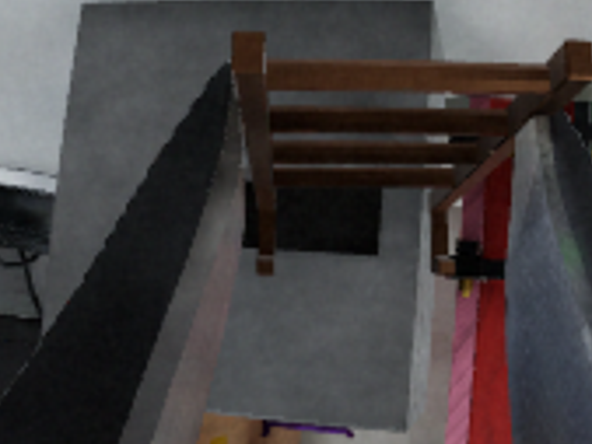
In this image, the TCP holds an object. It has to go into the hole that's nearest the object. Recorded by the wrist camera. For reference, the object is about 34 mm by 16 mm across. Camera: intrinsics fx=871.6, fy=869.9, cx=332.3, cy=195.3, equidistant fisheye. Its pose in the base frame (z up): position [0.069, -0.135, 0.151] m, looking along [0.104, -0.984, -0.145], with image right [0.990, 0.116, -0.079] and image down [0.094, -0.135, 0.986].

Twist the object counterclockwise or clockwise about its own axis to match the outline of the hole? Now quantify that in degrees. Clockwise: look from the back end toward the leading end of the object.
Clockwise, 5°

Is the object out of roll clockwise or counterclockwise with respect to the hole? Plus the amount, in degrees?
Counterclockwise, 5°

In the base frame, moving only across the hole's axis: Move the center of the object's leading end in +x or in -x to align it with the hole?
-x

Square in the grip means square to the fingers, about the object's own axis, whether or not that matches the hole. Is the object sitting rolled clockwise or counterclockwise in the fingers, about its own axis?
Counterclockwise

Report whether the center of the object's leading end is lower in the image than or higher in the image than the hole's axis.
Lower

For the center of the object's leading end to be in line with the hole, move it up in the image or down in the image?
Up

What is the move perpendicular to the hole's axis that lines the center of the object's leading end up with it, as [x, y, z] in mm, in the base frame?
[-14.2, -4.3, -6.1]

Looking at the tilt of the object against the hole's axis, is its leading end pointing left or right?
Left

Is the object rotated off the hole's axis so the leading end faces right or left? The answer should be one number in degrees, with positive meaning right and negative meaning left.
-13

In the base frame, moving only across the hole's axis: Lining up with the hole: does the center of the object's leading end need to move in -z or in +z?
-z
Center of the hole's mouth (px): x=290, y=204
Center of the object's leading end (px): x=352, y=233
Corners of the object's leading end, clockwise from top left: x=258, y=191, x=444, y=192, x=446, y=274, x=258, y=274
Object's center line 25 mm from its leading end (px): x=365, y=211
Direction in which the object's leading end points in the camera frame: [-0.05, 0.17, 0.98]
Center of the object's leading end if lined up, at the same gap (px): x=276, y=195
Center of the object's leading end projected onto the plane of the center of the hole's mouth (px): x=362, y=240
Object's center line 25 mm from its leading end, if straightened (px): x=327, y=214
